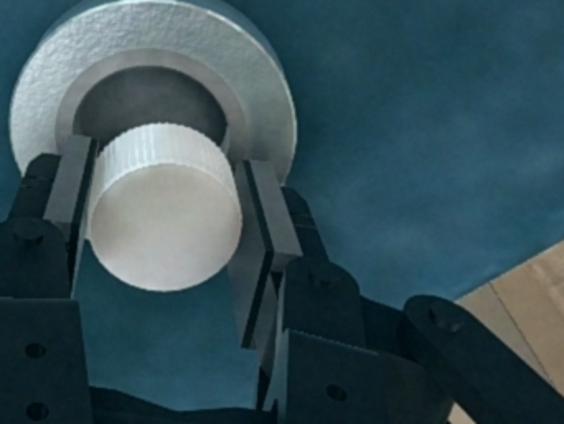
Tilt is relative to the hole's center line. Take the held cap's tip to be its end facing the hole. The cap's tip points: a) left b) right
a

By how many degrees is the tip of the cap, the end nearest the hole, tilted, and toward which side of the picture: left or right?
6° to the left

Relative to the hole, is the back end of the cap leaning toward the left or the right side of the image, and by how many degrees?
Toward the right side, 6 degrees

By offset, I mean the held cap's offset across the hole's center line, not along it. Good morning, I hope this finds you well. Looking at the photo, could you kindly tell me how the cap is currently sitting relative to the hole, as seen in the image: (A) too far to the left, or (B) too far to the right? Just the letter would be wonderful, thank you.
B

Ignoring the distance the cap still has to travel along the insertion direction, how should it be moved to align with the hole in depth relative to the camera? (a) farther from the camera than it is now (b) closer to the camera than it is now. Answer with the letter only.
b

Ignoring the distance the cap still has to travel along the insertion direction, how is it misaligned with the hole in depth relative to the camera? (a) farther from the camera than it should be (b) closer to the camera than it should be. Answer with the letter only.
a
